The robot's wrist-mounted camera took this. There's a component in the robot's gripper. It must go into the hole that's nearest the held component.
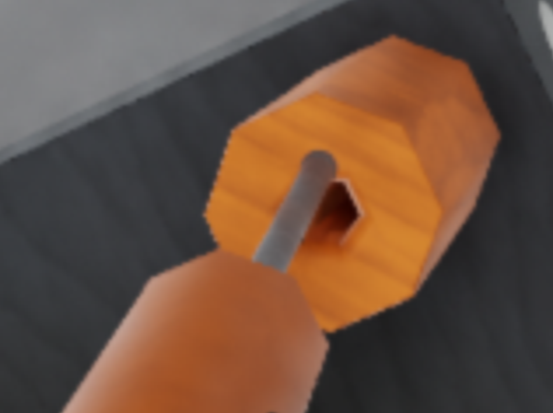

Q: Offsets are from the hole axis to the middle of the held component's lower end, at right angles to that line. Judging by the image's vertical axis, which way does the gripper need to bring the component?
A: Down

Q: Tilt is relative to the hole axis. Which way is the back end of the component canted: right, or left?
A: It's canted right.

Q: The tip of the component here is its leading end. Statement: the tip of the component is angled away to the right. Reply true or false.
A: false

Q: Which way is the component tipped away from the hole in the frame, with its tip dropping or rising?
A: rising

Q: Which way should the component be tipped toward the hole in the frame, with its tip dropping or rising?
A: dropping
